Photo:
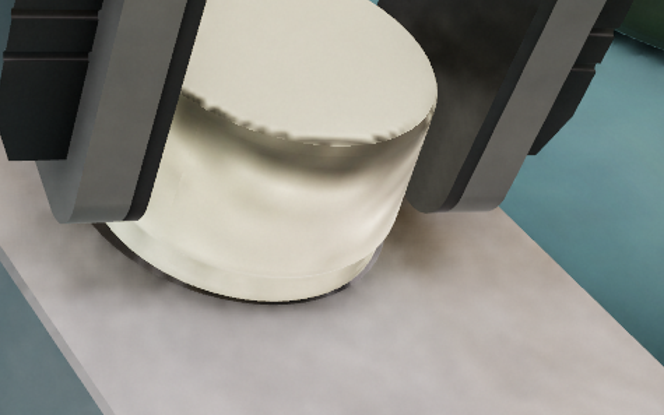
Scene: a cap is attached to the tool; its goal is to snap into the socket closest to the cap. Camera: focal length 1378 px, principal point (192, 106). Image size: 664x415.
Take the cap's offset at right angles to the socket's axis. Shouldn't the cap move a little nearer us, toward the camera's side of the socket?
No
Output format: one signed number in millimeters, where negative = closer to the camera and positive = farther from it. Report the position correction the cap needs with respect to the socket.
1.9
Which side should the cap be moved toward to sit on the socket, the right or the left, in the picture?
left
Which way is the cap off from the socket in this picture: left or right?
right
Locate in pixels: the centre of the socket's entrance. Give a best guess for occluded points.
(228, 184)
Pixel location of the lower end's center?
(233, 194)
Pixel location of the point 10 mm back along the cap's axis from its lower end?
(259, 116)
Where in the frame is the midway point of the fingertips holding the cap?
(269, 104)
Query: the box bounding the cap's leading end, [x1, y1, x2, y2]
[85, 101, 376, 304]
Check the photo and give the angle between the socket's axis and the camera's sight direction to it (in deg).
52
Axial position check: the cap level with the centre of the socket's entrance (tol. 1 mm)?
Yes
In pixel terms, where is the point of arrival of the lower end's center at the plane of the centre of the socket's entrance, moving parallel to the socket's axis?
(231, 198)
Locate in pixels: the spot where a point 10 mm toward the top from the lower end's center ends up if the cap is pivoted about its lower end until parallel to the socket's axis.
(260, 116)
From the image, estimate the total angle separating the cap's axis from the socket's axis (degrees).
1
